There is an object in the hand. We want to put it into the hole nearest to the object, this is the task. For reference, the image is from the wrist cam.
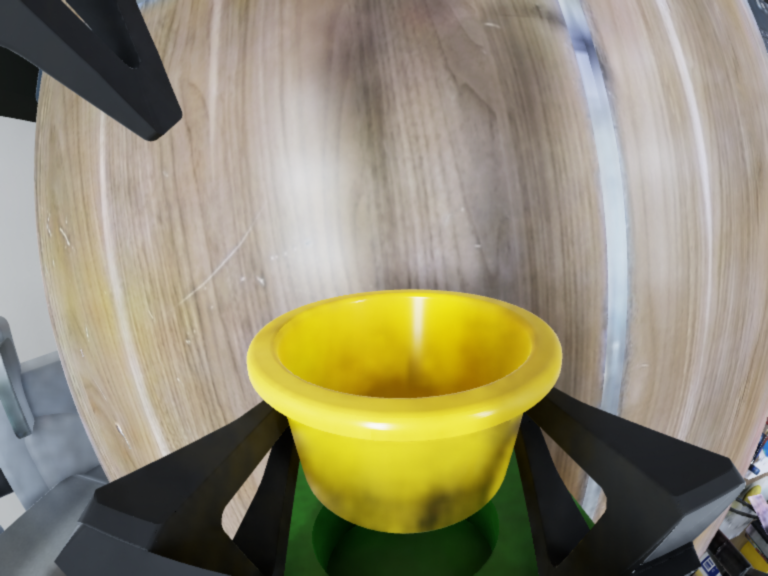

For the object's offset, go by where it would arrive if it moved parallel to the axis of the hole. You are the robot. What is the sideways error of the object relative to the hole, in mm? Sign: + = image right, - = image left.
+3.1 mm

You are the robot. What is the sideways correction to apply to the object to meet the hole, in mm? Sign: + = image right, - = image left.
-3.1 mm

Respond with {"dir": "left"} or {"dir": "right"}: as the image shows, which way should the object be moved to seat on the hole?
{"dir": "left"}

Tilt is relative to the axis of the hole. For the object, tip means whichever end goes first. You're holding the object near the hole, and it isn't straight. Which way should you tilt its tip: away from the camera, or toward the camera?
toward

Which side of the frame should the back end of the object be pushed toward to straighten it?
Left

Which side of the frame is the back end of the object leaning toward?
Right
